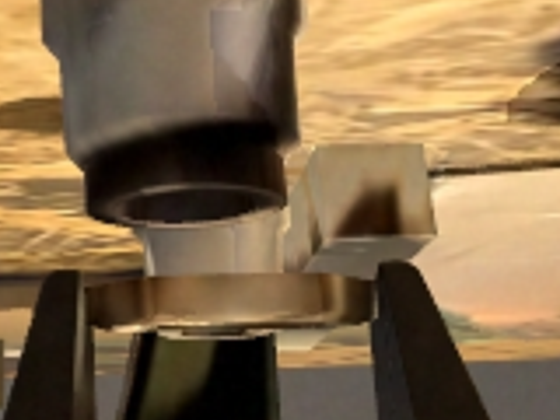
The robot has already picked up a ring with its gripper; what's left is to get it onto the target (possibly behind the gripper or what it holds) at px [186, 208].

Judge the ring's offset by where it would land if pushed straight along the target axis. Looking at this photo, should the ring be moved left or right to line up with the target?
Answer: It should be moved left.
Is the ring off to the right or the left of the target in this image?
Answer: The right
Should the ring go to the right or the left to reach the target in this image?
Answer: The left
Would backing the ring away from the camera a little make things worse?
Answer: No
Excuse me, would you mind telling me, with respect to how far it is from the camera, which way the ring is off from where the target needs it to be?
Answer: Too near the camera
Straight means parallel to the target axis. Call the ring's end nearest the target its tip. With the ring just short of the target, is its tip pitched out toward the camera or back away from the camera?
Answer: Out toward the camera
